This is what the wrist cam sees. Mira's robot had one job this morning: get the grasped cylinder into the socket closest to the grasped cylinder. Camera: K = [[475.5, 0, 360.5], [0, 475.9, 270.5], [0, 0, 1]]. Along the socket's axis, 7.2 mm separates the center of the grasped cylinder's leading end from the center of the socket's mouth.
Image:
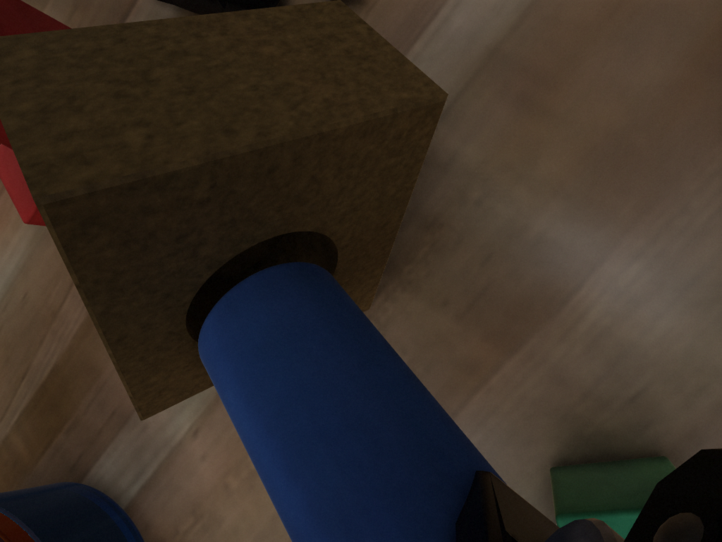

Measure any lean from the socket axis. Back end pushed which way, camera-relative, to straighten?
Away from the camera.

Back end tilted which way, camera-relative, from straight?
Toward the camera.

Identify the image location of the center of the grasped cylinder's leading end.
(271, 319)

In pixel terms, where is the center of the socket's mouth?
(267, 292)

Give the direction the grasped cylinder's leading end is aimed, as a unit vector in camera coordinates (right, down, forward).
[-0.55, -0.61, 0.57]

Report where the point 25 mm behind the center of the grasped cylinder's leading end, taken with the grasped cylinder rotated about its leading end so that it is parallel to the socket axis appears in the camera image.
(322, 401)

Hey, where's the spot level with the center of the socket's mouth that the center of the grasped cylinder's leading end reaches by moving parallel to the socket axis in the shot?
(257, 299)

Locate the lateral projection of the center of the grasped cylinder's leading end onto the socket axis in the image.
(281, 313)
